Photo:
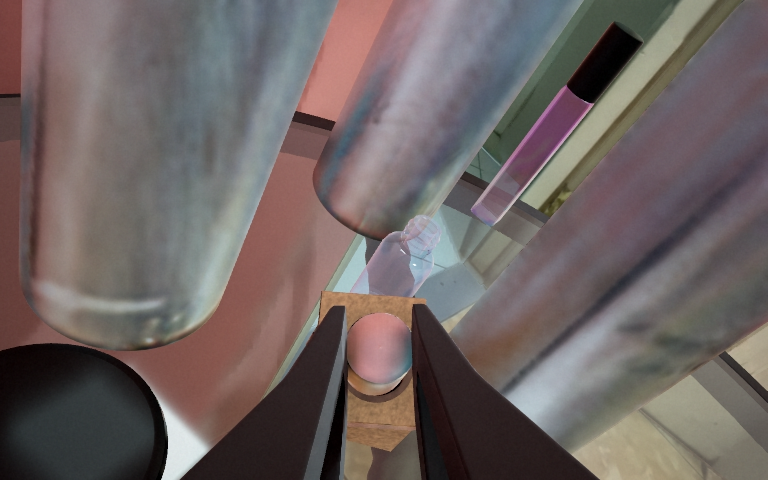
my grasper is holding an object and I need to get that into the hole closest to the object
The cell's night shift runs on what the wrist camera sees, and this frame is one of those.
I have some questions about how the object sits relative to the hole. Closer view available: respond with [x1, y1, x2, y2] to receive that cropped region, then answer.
[290, 300, 440, 450]
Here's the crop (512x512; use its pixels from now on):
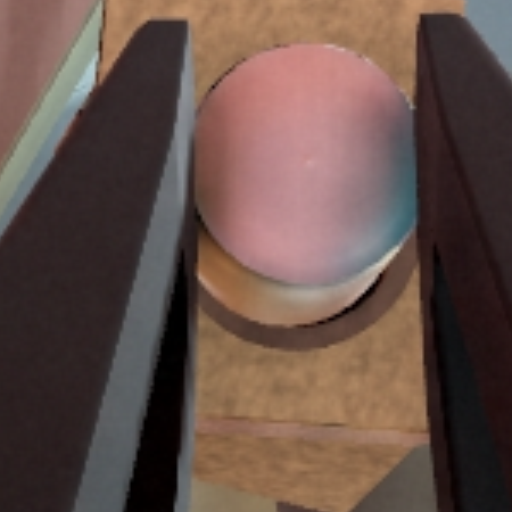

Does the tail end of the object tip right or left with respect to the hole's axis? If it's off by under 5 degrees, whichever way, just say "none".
none

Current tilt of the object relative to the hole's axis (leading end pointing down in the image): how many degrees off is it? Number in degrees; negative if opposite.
1

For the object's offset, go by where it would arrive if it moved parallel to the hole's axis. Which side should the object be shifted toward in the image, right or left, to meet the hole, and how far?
Right, 1.5 mm

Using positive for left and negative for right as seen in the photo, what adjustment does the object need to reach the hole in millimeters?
-1.5 mm

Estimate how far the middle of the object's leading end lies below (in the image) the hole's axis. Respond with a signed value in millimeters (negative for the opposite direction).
2.6

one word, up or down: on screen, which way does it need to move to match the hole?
up

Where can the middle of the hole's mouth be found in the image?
(295, 216)

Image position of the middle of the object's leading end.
(286, 216)

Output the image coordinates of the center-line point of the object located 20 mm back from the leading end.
(306, 166)

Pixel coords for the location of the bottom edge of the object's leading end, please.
(286, 326)

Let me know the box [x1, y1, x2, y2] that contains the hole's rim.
[189, 111, 401, 326]

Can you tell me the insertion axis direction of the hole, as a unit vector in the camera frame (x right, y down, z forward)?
[-0.06, 0.36, 0.93]

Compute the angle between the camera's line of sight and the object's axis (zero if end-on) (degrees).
10 degrees

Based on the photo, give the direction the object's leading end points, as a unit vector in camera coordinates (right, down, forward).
[-0.08, 0.38, 0.92]

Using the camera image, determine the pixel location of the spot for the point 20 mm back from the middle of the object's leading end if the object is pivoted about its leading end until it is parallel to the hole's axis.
(298, 173)

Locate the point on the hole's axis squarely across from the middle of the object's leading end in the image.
(305, 183)

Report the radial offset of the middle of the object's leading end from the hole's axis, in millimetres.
3.0 mm
